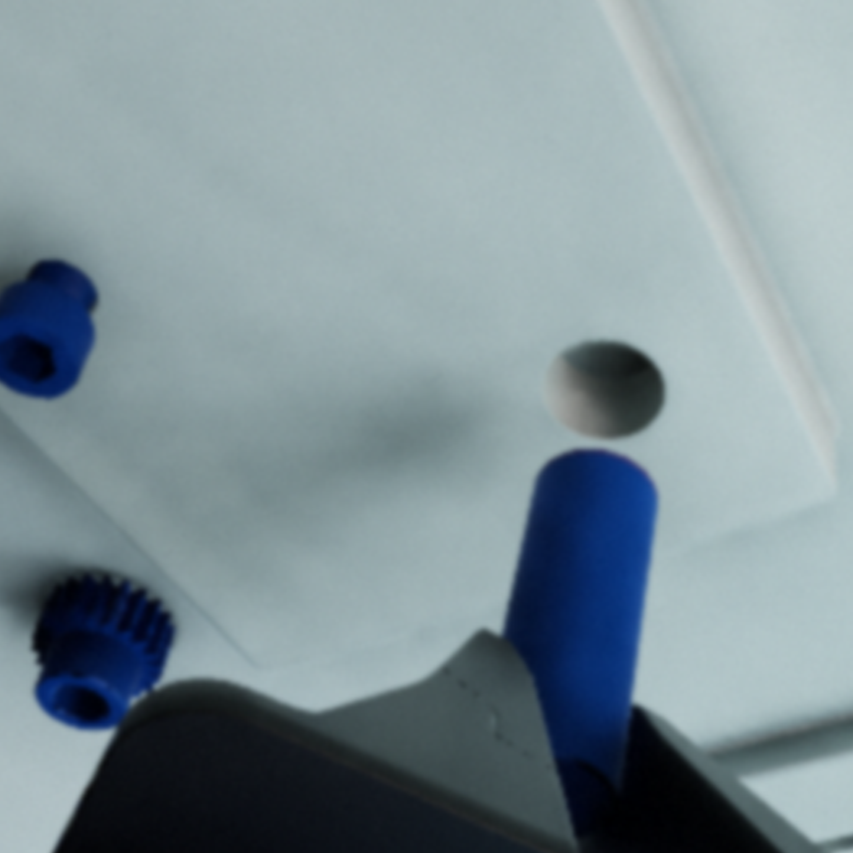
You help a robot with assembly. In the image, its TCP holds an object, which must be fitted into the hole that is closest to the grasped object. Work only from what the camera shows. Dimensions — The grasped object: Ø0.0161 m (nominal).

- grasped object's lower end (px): (596, 495)
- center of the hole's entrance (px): (603, 391)
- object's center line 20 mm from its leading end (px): (576, 605)
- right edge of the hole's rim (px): (664, 397)
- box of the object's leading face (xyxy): [534, 445, 658, 541]
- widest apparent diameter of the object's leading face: 125 px
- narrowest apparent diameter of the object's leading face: 94 px
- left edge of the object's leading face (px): (534, 486)
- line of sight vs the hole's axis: 38°
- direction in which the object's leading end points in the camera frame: [0.11, -0.76, 0.64]
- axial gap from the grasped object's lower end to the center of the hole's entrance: 21 mm
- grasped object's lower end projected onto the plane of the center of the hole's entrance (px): (605, 390)
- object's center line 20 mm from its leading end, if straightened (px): (586, 608)
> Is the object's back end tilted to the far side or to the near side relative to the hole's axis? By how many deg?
1° to the near side
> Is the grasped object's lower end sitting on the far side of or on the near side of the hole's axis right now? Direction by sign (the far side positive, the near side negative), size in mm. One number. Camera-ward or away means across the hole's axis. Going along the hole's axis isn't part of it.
0
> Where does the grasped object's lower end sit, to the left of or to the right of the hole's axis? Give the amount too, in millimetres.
0 mm
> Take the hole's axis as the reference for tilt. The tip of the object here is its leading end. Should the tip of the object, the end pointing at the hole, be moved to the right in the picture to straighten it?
No
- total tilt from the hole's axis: 3°
